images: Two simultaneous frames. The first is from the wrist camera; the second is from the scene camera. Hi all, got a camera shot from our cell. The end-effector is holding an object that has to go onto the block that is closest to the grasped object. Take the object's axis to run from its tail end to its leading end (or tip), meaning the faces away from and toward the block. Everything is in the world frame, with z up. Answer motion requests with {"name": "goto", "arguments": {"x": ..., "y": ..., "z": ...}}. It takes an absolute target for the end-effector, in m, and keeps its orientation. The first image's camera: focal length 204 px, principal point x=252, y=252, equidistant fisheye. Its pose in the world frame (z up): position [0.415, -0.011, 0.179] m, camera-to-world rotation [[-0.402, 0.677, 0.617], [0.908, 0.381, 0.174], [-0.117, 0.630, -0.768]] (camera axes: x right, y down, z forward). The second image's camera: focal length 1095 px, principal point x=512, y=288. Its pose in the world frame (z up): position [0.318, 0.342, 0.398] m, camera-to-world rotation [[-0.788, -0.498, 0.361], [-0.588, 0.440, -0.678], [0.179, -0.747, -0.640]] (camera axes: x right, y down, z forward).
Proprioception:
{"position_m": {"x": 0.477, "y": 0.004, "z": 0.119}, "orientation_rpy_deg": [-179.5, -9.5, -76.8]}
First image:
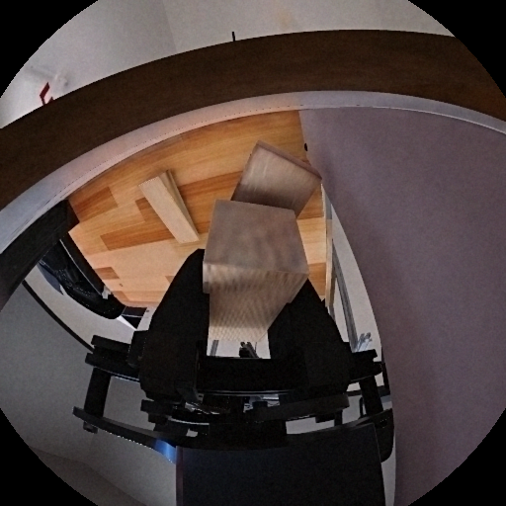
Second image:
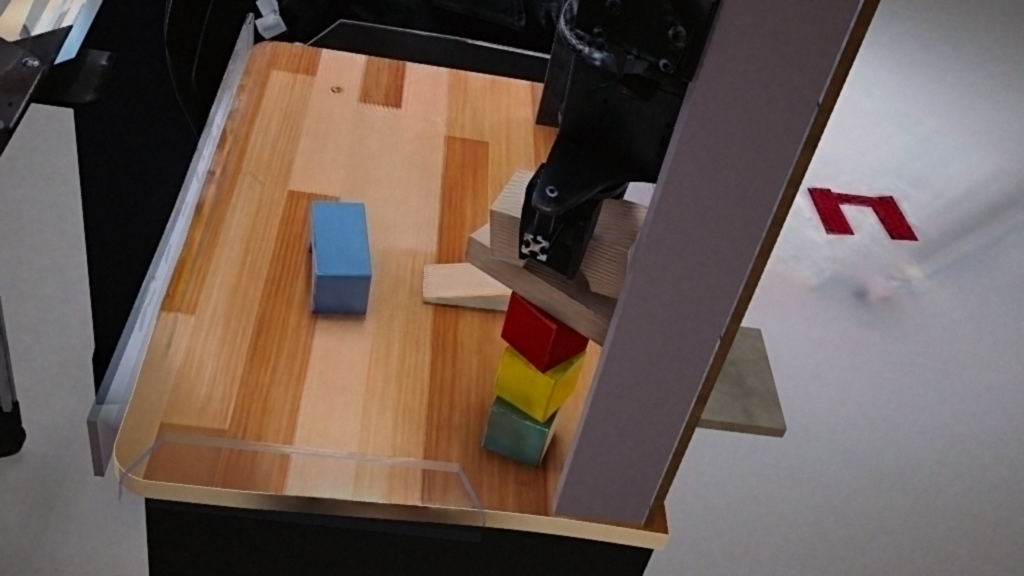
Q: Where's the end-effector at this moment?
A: {"x": 0.477, "y": 0.004, "z": 0.119}
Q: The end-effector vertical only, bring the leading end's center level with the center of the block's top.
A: {"name": "goto", "arguments": {"x": 0.477, "y": 0.004, "z": 0.112}}
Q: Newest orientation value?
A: [-179.5, -9.5, -76.8]
